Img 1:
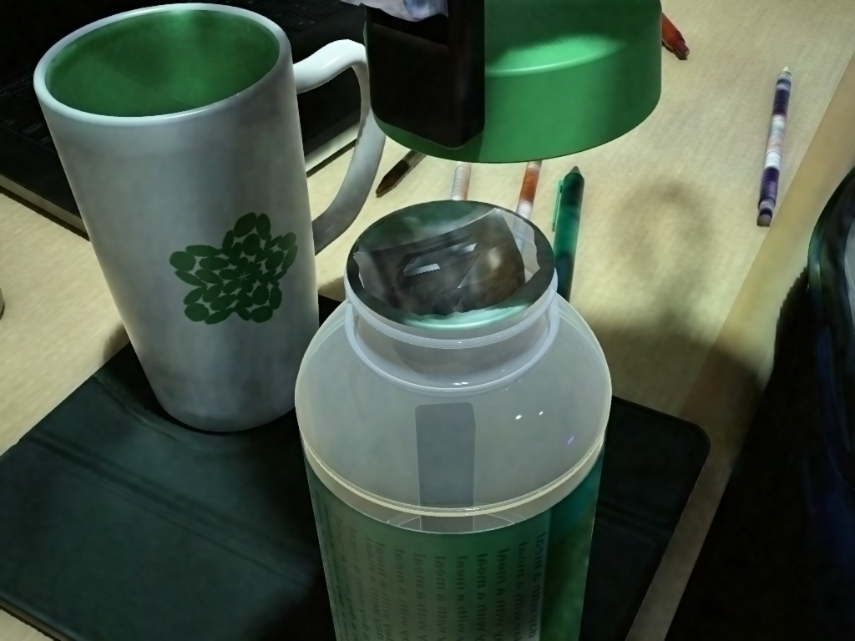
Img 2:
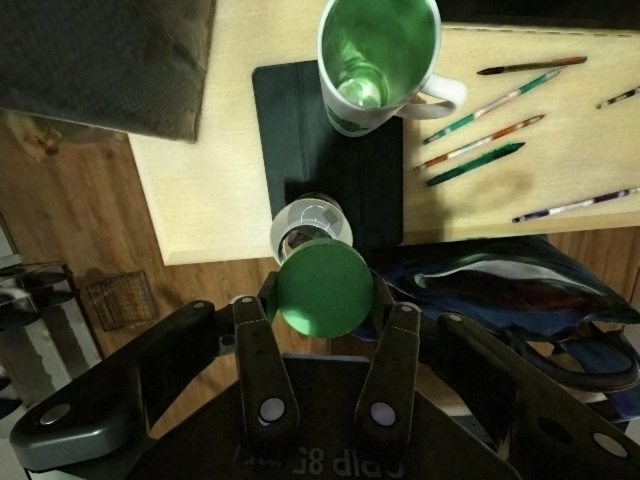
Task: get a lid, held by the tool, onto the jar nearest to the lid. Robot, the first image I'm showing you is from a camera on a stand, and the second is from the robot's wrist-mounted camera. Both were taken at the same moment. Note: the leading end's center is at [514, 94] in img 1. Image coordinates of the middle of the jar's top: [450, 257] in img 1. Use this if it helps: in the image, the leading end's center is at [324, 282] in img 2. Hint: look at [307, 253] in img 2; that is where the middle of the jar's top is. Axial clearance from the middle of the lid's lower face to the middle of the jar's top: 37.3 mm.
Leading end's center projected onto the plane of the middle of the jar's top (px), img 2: [324, 262]
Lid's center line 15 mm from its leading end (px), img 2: [324, 291]
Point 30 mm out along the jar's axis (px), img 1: [446, 144]
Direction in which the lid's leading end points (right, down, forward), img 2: [0.01, -0.16, 0.99]

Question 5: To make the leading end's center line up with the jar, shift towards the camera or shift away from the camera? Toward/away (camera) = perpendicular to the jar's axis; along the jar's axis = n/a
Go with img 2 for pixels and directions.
Towards

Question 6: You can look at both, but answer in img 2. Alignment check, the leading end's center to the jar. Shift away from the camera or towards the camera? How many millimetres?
Towards, 6 mm
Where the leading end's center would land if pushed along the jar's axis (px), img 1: [511, 236]
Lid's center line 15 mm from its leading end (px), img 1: [510, 25]

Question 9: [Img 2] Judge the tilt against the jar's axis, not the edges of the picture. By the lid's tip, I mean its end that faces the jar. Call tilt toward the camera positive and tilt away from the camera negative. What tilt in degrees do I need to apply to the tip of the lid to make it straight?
+5°

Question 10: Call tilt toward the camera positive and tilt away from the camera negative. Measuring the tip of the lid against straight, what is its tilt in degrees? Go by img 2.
-5°
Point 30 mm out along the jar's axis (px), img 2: [304, 267]

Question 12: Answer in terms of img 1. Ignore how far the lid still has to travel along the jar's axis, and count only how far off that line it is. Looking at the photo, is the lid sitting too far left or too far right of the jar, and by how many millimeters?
Too far right, 14 mm

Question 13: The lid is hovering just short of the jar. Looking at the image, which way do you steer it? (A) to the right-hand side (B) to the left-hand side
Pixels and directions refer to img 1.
B

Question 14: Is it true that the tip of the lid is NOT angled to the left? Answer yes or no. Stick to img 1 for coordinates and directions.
yes

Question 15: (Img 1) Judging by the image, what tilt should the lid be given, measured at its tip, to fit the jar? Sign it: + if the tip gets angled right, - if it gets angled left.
-4°
